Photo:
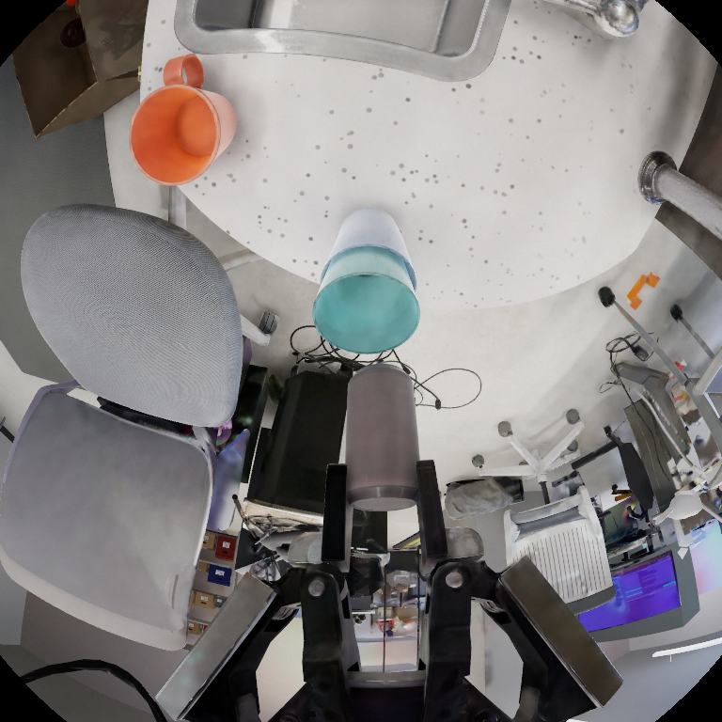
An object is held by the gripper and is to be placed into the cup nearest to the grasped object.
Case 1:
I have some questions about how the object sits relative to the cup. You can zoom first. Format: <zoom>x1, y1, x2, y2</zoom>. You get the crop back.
<zoom>180, 210, 530, 560</zoom>
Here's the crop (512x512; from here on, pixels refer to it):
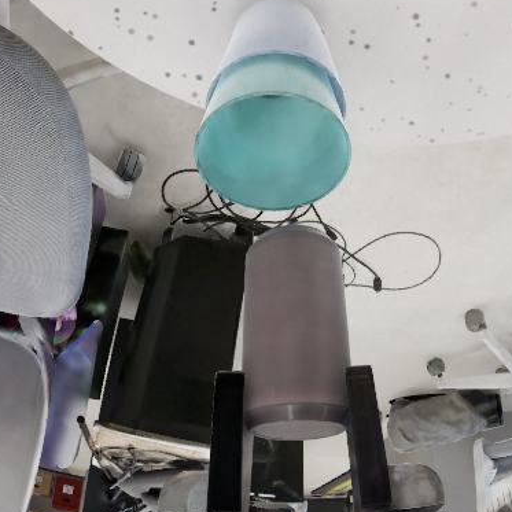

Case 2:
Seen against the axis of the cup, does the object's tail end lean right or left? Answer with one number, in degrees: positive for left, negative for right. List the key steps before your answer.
Leading end at [293, 249]
50 mm back along its center line: [297, 416]
If it were straight, that would be at [294, 412]
The difference has a component of 3.3 px right
At about 4.17 px/mm, that's 3.3 / 4.17 = 0.8 mm
Its tail end leans asin(0.8 / 50) = 1° that way, so its leading end points left
Answer: -1

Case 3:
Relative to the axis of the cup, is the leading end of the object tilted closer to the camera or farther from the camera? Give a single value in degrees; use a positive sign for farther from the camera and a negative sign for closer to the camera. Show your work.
If it were straight, the object would be seen about 51° from end-on
It's seen about 55° from end-on
Its tail end leans 55 - 51 = 4° farther from the camera, so its leading end points closer to the camera
Answer: -4

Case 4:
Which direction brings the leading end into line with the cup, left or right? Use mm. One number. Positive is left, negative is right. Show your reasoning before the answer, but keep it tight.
Leading end at [293, 249], cup at [272, 157]
Gap along the axis ≈ 22.2 mm
Pushed straight in, it lands at [292, 196]
Its miss has a component of 19.4 px right
Scale that way ≈ 3.18 px/mm
Offset = 19.4 / 3.18 = 6.1 mm
Answer: 6.1

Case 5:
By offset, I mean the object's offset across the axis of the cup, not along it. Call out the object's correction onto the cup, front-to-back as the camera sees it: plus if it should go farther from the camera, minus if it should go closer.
-16.5 mm

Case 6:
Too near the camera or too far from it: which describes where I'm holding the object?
Too far from it.

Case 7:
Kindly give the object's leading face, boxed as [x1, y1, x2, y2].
[251, 223, 335, 271]

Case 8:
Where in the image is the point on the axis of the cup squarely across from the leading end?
[271, 210]

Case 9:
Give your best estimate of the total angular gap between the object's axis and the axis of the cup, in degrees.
5 deg
